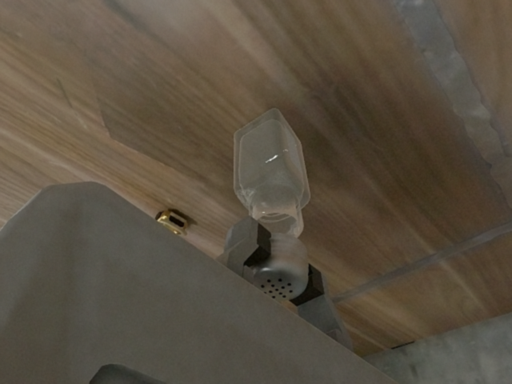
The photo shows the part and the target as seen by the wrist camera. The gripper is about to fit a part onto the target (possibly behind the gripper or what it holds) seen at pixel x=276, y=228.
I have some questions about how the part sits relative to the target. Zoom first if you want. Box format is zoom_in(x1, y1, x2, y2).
zoom_in(210, 190, 340, 320)
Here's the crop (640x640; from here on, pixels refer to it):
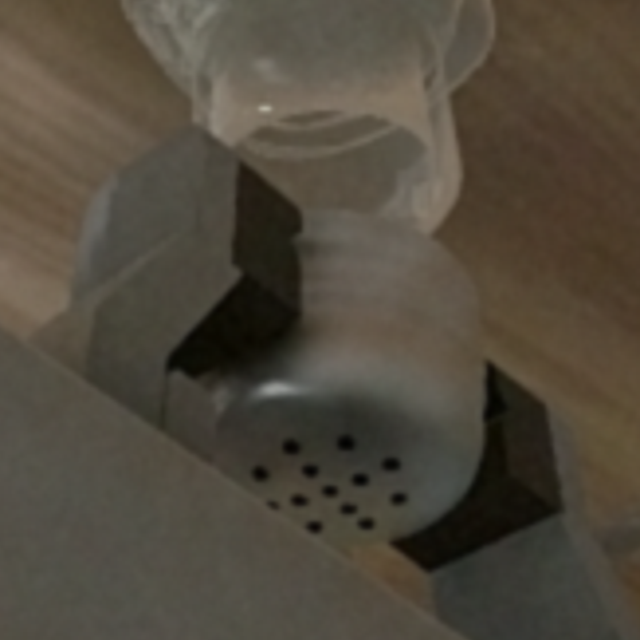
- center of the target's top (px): (326,188)
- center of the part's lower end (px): (331,316)
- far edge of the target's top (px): (334,273)
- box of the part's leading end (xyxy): [186, 210, 479, 409]
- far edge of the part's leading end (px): (339,410)
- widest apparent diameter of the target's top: 270 px
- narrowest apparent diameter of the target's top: 178 px
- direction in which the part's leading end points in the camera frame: [0.07, -0.60, 0.80]
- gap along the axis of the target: 9.1 mm
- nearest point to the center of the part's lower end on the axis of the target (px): (332,253)
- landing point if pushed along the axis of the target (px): (326,251)
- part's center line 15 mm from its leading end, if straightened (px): (342,436)
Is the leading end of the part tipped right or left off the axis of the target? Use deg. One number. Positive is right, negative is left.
4
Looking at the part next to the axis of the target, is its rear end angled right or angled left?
left
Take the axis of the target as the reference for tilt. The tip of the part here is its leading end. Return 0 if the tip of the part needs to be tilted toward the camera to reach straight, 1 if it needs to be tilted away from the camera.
0
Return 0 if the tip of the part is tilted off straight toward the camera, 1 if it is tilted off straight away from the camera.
1
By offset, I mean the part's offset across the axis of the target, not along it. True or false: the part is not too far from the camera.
False
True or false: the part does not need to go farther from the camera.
True
